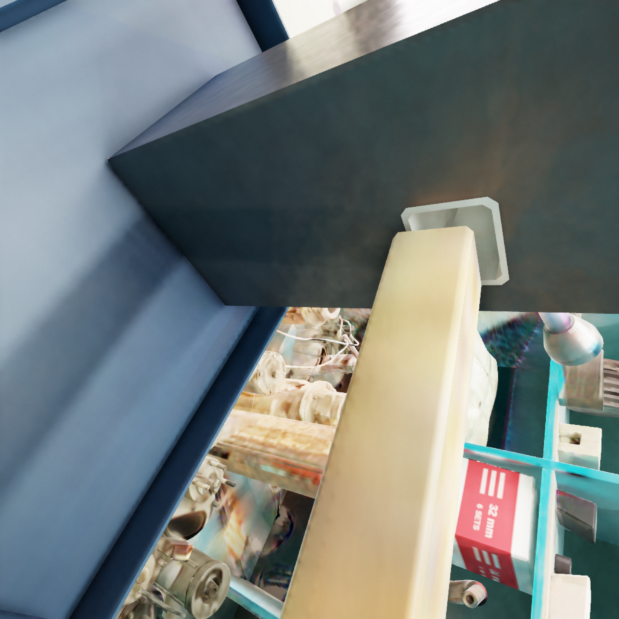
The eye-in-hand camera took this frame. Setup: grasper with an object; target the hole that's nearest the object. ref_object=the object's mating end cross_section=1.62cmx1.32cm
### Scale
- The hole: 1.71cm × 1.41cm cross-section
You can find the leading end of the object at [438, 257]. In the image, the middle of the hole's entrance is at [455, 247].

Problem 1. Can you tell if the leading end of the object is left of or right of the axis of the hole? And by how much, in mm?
left, 2 mm

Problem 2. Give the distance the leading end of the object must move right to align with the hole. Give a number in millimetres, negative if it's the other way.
2

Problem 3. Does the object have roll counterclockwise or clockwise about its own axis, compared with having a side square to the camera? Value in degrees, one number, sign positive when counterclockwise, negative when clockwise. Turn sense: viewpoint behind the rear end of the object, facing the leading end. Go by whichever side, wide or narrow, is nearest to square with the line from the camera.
17

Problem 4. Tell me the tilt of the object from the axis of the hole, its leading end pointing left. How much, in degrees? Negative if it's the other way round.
5

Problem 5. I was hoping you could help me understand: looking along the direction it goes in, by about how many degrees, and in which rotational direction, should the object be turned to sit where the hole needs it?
3° counterclockwise

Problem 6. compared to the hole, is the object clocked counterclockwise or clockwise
clockwise

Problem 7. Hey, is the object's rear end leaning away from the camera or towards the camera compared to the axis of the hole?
away

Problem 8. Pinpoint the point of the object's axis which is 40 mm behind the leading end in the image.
[394, 483]

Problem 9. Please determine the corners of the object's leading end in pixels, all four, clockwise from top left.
[392, 228], [473, 220], [482, 284], [411, 286]

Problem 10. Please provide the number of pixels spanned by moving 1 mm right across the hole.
5.7

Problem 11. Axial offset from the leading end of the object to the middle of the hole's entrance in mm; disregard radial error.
4 mm

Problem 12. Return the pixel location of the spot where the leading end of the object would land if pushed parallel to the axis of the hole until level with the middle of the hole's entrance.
[443, 244]
